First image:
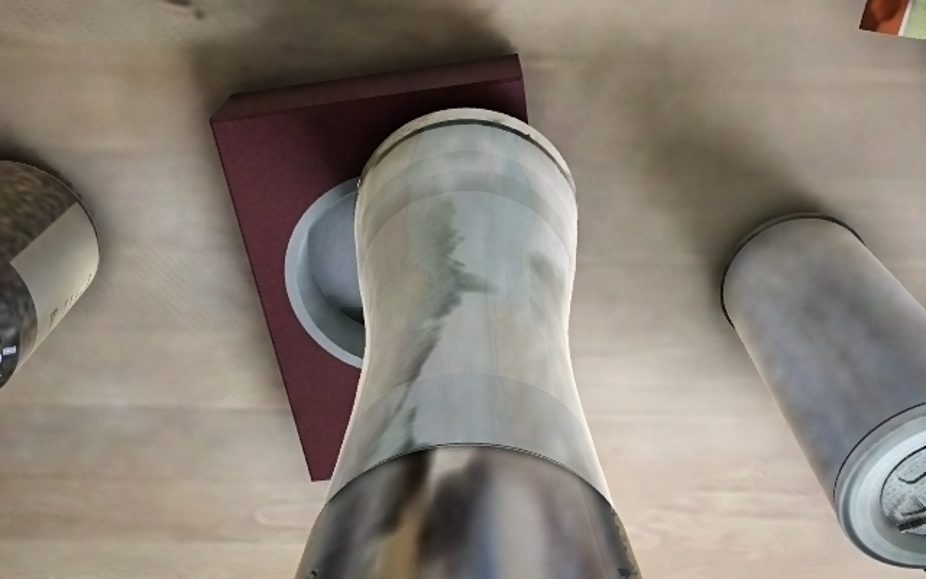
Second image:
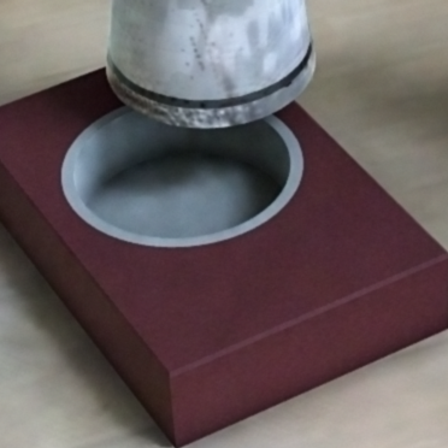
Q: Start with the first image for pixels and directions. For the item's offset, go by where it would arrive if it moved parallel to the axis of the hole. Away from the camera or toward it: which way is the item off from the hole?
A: toward
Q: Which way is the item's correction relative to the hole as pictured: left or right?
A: Left
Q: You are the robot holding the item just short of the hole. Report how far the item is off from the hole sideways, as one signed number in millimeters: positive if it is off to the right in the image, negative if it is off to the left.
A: +18 mm
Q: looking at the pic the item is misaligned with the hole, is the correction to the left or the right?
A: to the left
